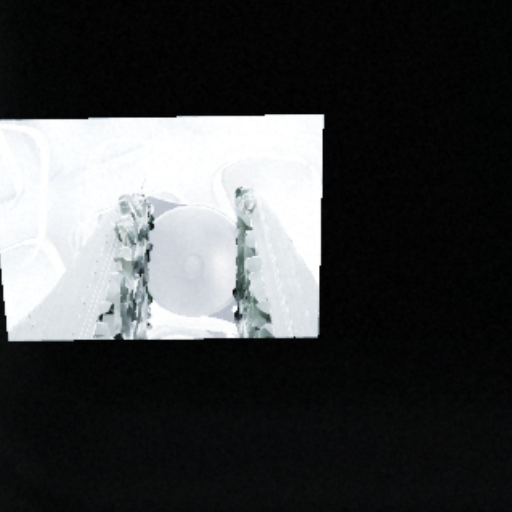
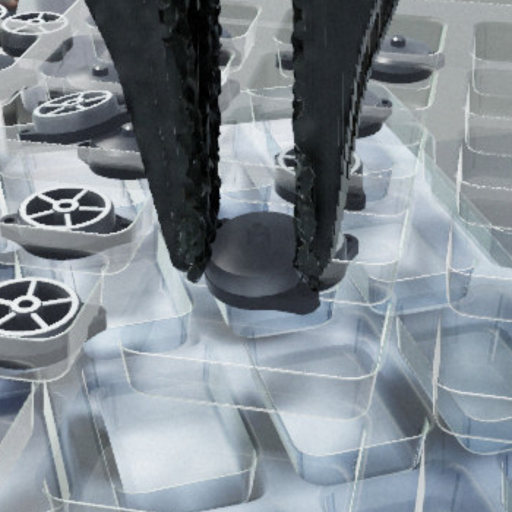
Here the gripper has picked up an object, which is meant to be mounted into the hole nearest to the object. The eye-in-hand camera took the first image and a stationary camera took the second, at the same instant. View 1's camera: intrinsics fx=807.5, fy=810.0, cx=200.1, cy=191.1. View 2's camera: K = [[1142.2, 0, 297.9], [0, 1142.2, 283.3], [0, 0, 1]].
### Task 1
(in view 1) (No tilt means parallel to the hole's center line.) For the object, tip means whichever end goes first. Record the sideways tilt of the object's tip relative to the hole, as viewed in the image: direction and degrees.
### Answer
Left, 2°
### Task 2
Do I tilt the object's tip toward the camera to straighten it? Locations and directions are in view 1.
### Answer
Yes.
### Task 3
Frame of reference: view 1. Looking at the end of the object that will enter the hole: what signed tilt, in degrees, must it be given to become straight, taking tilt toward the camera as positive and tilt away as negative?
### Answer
9°
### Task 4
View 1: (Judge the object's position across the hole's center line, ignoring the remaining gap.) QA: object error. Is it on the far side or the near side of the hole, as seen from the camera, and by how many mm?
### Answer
Far side, 4.3 mm
